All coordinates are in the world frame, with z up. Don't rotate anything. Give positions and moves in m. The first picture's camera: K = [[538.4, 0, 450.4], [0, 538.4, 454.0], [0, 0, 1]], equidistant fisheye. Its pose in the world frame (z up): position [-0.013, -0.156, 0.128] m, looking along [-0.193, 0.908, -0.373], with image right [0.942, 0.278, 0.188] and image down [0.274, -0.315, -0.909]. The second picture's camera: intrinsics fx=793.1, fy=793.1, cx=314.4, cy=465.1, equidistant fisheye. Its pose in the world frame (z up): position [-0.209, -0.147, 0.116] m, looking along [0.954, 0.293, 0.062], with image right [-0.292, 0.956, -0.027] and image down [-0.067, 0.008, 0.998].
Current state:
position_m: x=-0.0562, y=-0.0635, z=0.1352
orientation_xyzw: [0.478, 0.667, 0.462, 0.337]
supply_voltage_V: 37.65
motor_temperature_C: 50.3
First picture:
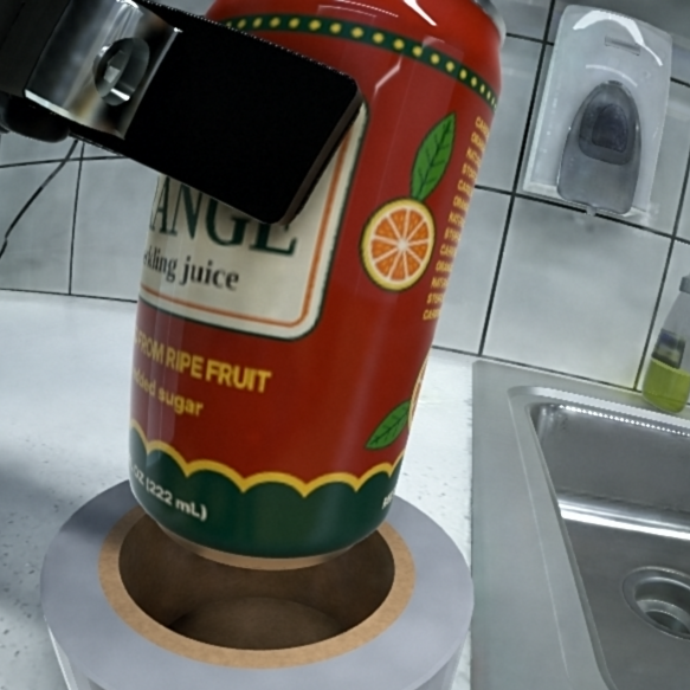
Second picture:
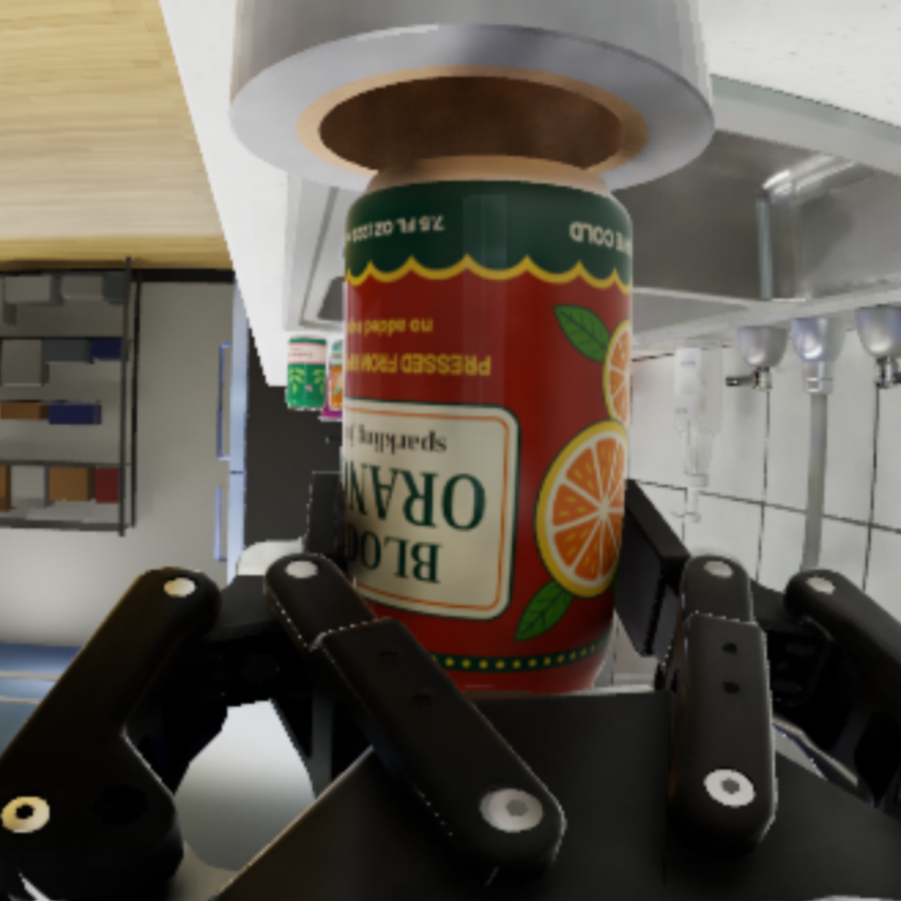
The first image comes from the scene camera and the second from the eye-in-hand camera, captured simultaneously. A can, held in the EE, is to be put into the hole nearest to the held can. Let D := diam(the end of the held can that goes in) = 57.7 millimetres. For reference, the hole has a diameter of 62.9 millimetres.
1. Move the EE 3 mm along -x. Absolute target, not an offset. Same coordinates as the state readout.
x=-0.0592, y=-0.0635, z=0.1352
